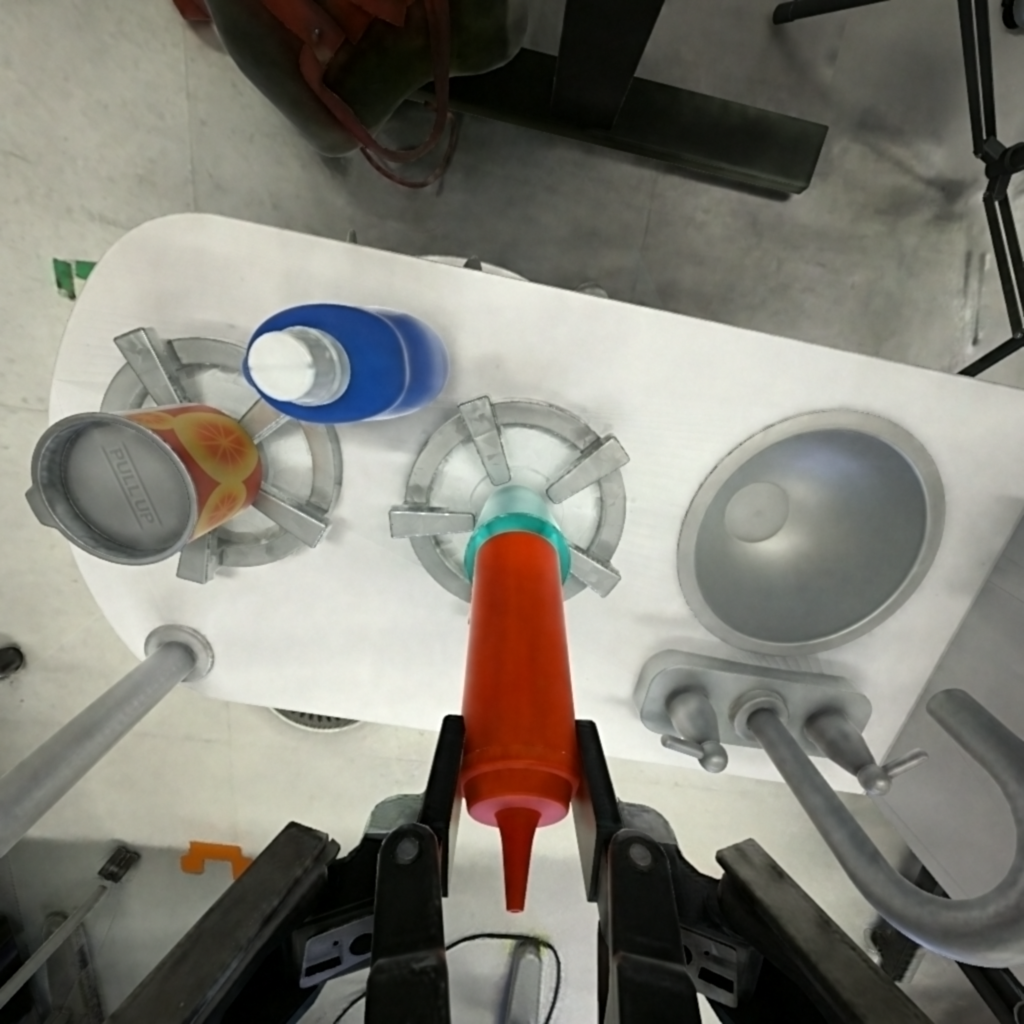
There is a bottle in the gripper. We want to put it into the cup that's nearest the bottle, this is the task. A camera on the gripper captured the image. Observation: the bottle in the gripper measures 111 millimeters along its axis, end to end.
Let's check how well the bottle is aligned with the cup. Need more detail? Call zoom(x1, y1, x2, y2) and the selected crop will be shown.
zoom(240, 454, 810, 1024)
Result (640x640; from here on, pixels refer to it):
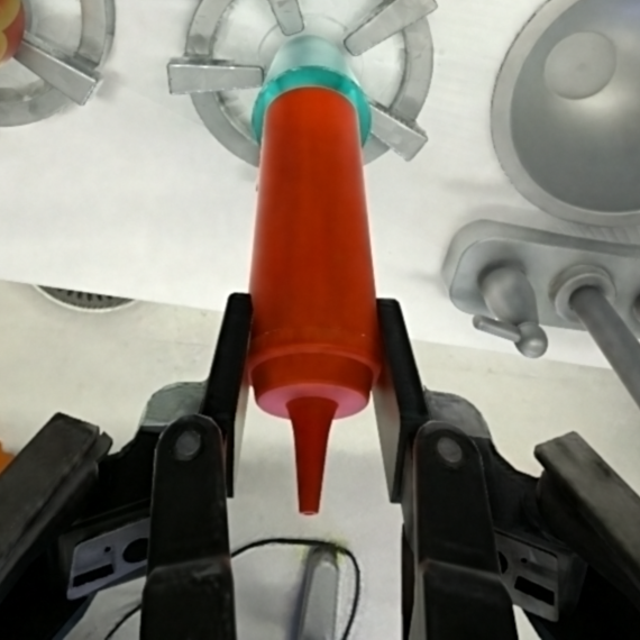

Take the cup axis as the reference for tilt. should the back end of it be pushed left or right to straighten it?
right

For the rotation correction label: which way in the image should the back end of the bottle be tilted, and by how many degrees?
Right, 2°

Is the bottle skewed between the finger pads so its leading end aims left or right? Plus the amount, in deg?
left, 1°

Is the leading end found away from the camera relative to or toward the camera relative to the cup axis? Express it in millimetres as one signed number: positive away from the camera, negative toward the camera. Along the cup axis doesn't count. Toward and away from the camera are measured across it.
-6.7

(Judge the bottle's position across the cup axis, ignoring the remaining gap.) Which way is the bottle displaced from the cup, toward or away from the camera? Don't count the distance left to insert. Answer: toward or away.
toward

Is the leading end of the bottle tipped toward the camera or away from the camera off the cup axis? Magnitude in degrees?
toward, 22°

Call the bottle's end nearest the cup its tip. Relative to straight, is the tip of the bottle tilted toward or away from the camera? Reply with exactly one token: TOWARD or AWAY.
TOWARD
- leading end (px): (311,120)
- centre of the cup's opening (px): (311,122)
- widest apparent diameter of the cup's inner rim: 115 px
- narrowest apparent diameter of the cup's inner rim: 105 px
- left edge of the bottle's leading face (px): (264,121)
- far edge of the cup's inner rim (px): (314,173)
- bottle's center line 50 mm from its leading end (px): (312,243)
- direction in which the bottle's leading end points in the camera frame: [0.00, -0.64, 0.76]
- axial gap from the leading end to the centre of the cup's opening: 12.5 mm
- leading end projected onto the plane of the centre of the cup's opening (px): (310,107)
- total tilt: 22°
